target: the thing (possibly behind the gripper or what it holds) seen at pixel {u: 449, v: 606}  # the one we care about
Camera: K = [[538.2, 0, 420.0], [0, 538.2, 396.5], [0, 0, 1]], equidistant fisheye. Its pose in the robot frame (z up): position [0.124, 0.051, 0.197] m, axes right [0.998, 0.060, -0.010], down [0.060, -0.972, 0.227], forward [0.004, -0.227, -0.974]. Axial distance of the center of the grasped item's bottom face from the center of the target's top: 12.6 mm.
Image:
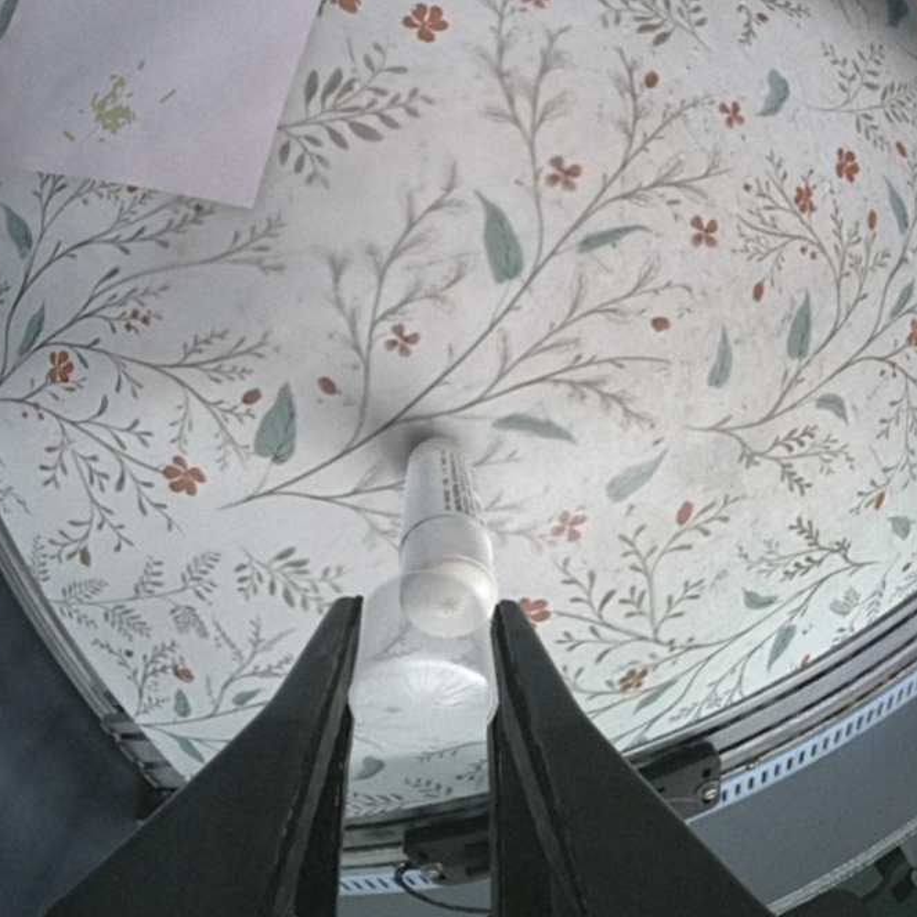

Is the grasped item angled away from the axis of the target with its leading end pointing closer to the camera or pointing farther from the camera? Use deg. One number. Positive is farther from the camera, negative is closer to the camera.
1

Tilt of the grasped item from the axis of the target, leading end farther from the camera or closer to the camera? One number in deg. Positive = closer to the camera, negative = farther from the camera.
-1

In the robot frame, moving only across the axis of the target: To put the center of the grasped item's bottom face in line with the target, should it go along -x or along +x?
+x

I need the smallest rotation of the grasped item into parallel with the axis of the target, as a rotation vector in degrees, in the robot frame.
[1, 0, 0]

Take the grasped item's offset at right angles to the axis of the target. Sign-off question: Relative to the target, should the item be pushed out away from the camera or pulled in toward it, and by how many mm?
Out away from the camera, 5.0 mm

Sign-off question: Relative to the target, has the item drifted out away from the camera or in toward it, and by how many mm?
In toward the camera, 5.0 mm

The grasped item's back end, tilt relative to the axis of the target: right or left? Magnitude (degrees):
0°

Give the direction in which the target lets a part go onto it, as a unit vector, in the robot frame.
[0.00, 0.00, -1.00]

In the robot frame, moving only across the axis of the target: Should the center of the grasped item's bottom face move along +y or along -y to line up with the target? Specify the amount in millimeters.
4.4 mm -y

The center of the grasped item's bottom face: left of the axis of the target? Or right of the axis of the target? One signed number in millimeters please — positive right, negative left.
-5.5

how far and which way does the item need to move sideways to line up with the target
5.5 mm right

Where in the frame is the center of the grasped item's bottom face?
[424, 622]

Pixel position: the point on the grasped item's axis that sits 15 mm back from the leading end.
[423, 669]

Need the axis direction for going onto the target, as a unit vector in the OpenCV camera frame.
[0.01, -0.23, 0.97]

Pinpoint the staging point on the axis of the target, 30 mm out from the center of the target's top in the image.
[454, 696]

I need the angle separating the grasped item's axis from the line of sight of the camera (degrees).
36

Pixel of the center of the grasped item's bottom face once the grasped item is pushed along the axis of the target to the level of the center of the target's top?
[424, 589]

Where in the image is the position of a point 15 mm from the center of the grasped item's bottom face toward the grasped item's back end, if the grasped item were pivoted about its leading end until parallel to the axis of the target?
[424, 670]
